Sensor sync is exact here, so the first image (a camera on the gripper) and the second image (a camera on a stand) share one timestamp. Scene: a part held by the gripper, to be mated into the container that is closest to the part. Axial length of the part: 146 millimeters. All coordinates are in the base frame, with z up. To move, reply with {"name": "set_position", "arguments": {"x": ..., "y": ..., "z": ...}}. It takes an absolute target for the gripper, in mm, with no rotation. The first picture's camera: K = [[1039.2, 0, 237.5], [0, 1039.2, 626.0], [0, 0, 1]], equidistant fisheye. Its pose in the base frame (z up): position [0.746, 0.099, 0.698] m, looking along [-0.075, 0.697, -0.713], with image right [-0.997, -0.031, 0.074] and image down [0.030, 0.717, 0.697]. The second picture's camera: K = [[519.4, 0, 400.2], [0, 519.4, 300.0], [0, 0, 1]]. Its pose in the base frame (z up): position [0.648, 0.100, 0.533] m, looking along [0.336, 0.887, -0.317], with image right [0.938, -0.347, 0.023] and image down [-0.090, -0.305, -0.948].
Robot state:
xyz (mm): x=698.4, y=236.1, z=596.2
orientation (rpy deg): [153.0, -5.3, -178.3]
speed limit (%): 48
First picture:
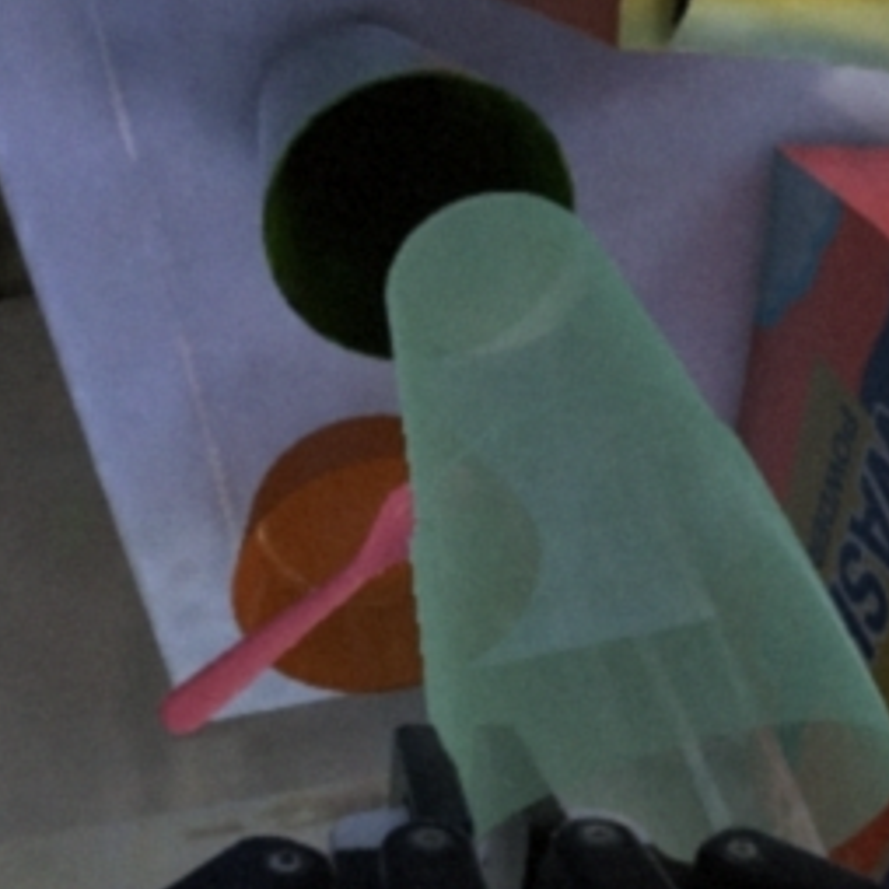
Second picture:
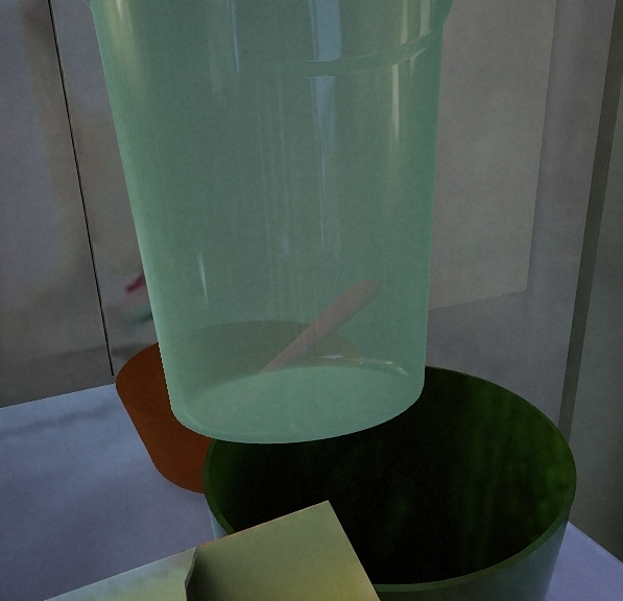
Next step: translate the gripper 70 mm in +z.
{"name": "set_position", "arguments": {"x": 698.4, "y": 236.1, "z": 666.2}}
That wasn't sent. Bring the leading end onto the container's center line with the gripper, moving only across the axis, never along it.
{"name": "set_position", "arguments": {"x": 715.2, "y": 225.3, "z": 596.2}}
